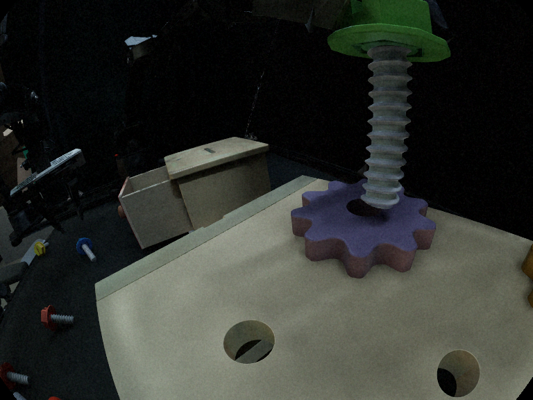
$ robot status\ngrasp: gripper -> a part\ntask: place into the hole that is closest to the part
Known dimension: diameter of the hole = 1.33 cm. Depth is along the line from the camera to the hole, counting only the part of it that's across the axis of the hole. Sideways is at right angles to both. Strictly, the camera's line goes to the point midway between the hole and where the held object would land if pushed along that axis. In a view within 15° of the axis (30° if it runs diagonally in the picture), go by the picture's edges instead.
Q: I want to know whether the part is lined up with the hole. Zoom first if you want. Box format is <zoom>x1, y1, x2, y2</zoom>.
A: <zoom>240, 0, 530, 290</zoom>
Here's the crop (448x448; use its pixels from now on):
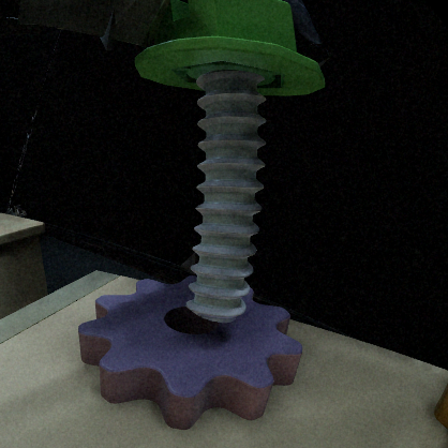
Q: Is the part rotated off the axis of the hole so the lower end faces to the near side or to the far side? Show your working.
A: Lower end at (211, 313)
50 mm back along its center line: (225, 58)
If it were straight, that would be at (204, 55)
The difference has a component of 2.7 px to the far side
At about 1.24 px/mm, that's 2.7 / 1.24 = 2.2 mm
Its tail end leans asin(2.2 / 50) = 3° that way, so its lower end points to the near side
Final answer: Near side
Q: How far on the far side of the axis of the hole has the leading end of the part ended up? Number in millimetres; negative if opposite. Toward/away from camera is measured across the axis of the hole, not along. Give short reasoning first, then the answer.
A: Lower end at (211, 313), hole at (192, 318)
Gap along the axis ≈ 5.7 mm
Pushed straight in, it lands at (208, 336)
Its miss has a component of 16.3 px to the near side
Scale that way ≈ 2.25 px/mm
Offset = 16.3 / 2.25 = 7.2 mm
Final answer: -7.2
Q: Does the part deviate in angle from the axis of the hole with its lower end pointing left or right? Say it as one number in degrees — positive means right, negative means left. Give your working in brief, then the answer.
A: Lower end at (211, 313)
50 mm back along its center line: (225, 58)
If it were straight, that would be at (204, 55)
The difference has a component of 21.5 px right
At about 5.47 px/mm, that's 21.5 / 5.47 = 3.9 mm
Its tail end leans asin(3.9 / 50) = 4° that way, so its lower end points left
Final answer: -4
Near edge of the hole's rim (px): (190, 333)
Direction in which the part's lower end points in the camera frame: [0.05, 0.90, 0.44]
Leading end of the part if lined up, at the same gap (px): (193, 296)
